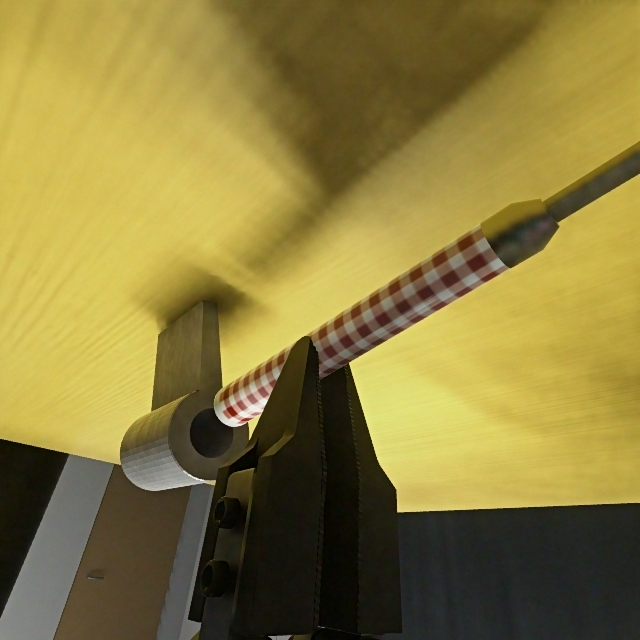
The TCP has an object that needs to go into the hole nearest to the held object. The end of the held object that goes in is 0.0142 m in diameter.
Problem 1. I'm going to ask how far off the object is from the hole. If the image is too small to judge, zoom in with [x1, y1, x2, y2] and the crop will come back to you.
[150, 340, 300, 490]
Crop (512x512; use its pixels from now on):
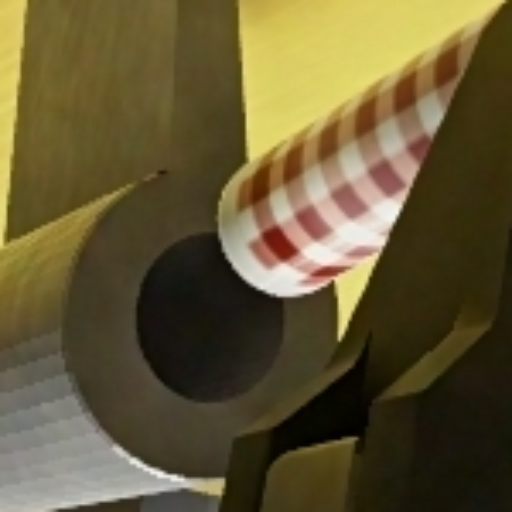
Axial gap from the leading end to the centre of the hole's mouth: 12.2 mm
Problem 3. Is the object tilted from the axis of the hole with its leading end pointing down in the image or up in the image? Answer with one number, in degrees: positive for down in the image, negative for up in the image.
+7
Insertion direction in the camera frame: [-0.70, 0.35, 0.62]
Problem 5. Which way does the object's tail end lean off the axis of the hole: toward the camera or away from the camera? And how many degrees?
Away, 1°
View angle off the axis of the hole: 31°
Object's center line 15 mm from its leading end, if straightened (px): (361, 198)
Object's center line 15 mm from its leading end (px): (356, 180)
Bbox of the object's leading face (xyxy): [210, 167, 331, 300]
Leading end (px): (272, 232)
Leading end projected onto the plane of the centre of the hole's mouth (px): (209, 256)
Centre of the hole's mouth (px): (213, 315)
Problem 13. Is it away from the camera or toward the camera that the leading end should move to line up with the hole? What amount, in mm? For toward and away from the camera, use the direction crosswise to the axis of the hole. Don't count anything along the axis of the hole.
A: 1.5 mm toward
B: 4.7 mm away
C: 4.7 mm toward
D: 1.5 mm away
A
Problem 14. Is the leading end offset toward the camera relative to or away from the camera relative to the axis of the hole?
Away
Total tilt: 7°
